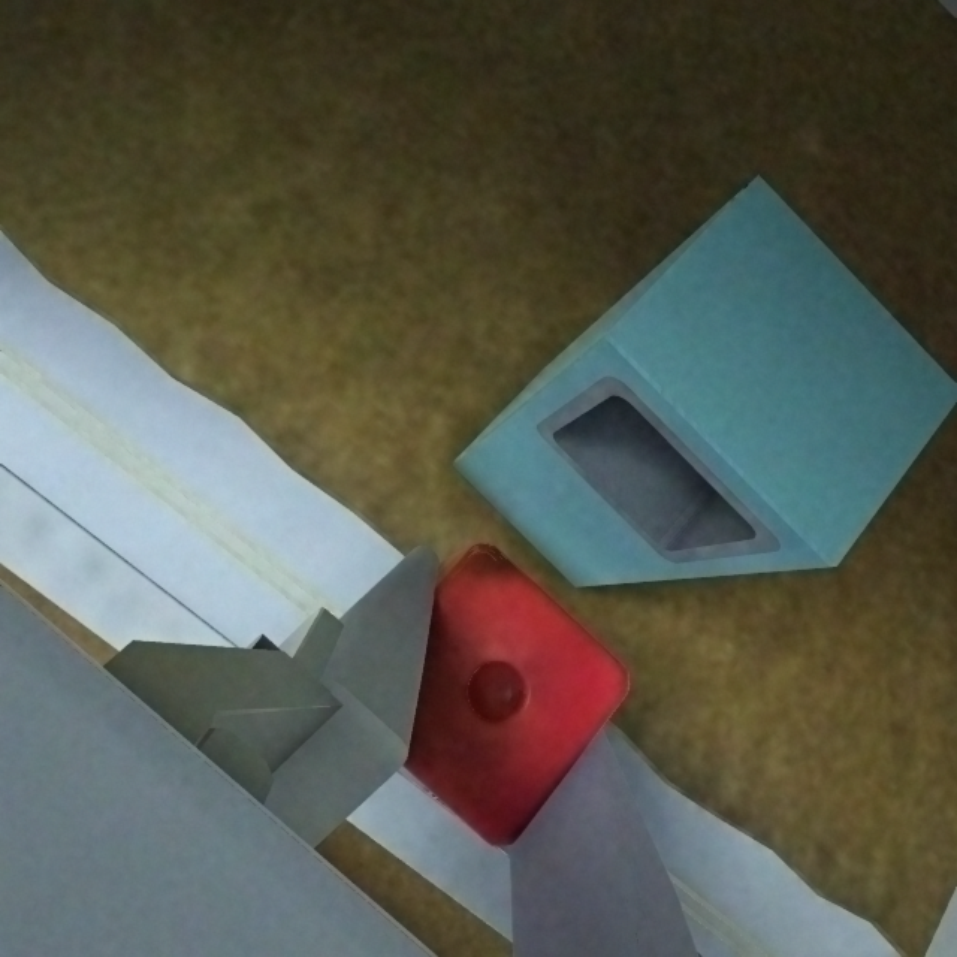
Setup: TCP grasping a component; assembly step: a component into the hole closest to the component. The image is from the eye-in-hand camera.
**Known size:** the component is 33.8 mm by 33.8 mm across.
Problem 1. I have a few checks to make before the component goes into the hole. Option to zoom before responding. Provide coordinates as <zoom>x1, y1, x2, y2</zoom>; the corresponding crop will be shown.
<zoom>290, 260, 830, 800</zoom>
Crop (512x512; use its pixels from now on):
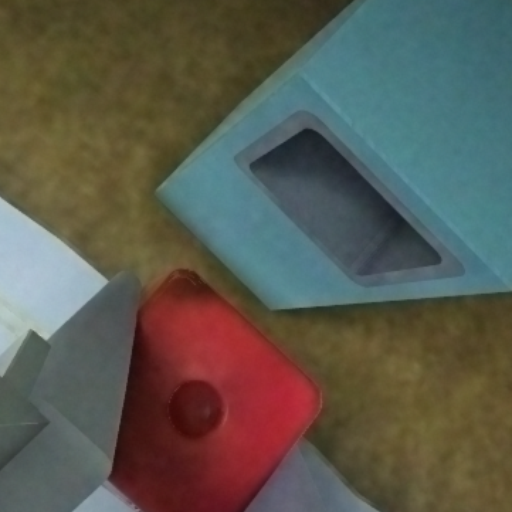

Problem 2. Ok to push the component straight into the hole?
Yes. It's lined up and straight, so guide it straight in.

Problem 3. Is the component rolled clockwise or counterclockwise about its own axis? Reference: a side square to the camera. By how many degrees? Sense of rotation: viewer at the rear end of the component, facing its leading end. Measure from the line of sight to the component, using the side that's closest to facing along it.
Clockwise, 12 deg

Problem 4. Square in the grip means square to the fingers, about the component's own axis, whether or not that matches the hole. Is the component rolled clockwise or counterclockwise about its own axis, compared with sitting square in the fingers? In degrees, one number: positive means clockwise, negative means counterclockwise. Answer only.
-5

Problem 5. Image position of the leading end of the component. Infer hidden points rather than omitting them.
(232, 330)

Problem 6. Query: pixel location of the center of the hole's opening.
(336, 209)

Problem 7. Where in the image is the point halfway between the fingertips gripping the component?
(174, 377)

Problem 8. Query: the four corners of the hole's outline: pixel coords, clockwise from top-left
(245, 166), (311, 124), (448, 263), (355, 277)

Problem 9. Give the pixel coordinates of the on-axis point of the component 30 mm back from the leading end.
(124, 460)

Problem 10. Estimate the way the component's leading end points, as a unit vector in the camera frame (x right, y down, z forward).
[0.65, -0.71, 0.28]

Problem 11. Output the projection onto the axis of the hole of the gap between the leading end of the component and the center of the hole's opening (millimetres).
32 mm

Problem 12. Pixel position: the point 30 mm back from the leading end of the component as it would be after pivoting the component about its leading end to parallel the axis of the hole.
(122, 458)

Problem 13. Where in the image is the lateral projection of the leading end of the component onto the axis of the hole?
(232, 330)

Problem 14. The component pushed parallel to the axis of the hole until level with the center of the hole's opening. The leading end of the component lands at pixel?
(336, 209)
